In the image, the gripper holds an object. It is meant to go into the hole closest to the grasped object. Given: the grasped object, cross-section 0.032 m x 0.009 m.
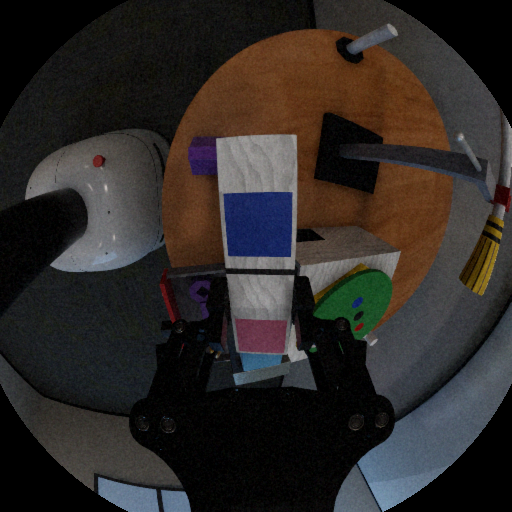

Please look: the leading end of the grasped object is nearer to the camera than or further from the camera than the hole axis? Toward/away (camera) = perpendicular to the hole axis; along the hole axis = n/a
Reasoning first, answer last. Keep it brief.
Leading end at (262, 349), hole at (258, 357)
Gap along the axis ≈ 41.2 mm
Pushed straight in, it lands at (262, 377)
Its miss has a component of 20.0 px nearer to the camera
Scale that way ≈ 0.99 px/mm
Offset = 20.0 / 0.99 = 20.2 mm
Answer: Nearer

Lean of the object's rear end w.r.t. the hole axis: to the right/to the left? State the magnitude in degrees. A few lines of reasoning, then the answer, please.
Leading end at (262, 349)
50 mm back along its center line: (260, 283)
If it were straight, that would be at (261, 287)
The difference has a component of 0.9 px to the left
At about 2.05 px/mm, that's 0.9 / 2.05 = 0.4 mm
Its rear end leans asin(0.4 / 50) = 0° that way
Answer: 0°

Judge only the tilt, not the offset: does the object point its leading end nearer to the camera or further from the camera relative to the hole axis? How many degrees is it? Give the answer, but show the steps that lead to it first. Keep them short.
Leading end at (262, 349)
50 mm back along its center line: (260, 283)
If it were straight, that would be at (261, 287)
The difference has a component of 4.6 px further from the camera
At about 1.2 px/mm, that's 4.6 / 1.2 = 3.8 mm
Its rear end leans asin(3.8 / 50) = 4° that way, so its leading end points nearer to the camera
Answer: 4° nearer

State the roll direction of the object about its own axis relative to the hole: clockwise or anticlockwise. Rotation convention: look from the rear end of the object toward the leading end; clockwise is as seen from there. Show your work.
Across its leading end, its midline runs from (237, 347) to (287, 349)
Matched to the hole, that would run from (237, 353) to (285, 343)
So it's rolled about 19° clockwise
Answer: Clockwise

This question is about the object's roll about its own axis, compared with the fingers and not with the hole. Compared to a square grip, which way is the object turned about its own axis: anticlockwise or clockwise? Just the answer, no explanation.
Clockwise

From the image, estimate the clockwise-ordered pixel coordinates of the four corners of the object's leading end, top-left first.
(238, 342), (286, 344), (287, 355), (236, 352)

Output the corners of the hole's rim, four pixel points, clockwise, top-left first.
(238, 356), (274, 349), (277, 357), (240, 365)

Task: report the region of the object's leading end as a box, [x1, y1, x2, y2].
[236, 342, 287, 355]

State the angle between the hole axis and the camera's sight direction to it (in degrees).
33

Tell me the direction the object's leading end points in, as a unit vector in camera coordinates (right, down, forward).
[0.03, 0.92, 0.39]

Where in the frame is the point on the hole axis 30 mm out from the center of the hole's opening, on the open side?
(257, 336)
